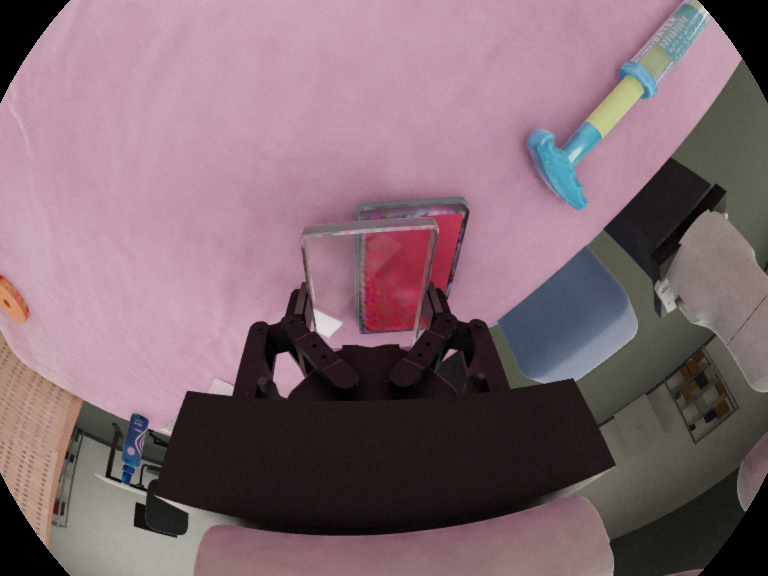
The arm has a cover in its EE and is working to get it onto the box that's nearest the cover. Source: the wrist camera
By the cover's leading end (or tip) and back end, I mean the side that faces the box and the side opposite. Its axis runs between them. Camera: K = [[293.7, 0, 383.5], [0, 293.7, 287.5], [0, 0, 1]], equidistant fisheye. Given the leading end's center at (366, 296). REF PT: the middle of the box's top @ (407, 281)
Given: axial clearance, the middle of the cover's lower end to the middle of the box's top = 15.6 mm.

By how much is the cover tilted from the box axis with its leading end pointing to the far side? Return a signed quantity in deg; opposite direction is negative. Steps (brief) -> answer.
Leading end at (366, 296)
10 mm back along its center line: (367, 306)
If it were straight, that would be at (368, 306)
The difference has a component of 0.1 px to the near side
At about 1.01 px/mm, that's 0.1 / 1.01 = 0.1 mm
Its back end leans asin(0.1 / 10) = 1° that way, so its leading end points to the far side
So: 1

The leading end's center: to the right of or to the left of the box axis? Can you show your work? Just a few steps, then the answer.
Leading end at (366, 296), box at (407, 281)
Gap along the axis ≈ 15.6 mm
Pushed straight on, it lands at (365, 281)
Its miss has a component of 41.6 px left
Scale that way ≈ 1.32 px/mm
Offset = 41.6 / 1.32 = 31.5 mm
So: left

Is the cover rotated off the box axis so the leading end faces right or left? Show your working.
Leading end at (366, 296)
10 mm back along its center line: (367, 306)
If it were straight, that would be at (368, 306)
The difference has a component of 0.8 px left
At about 1.46 px/mm, that's 0.8 / 1.46 = 0.5 mm
Its back end leans asin(0.5 / 10) = 3° that way, so its leading end points right
So: right

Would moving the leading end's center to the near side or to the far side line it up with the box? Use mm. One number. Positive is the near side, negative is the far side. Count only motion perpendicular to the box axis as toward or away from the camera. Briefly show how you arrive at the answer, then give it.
Leading end at (366, 296), box at (407, 281)
Gap along the axis ≈ 15.6 mm
Pushed straight on, it lands at (365, 281)
Its miss has a component of 8.5 px to the near side
Scale that way ≈ 0.98 px/mm
Offset = 8.5 / 0.98 = 8.7 mm
So: -8.7

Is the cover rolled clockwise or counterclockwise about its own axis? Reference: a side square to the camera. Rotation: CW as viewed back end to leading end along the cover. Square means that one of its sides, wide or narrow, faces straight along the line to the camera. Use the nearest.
clockwise

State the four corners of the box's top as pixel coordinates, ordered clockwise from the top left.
(356, 212), (470, 211), (440, 328), (359, 335)

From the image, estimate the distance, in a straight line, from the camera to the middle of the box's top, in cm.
22.5 cm

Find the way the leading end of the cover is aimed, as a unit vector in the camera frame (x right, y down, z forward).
[-0.07, -0.68, 0.73]

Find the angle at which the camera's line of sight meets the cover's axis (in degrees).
44°

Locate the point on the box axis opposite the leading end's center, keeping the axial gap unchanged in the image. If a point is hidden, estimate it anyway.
(411, 296)
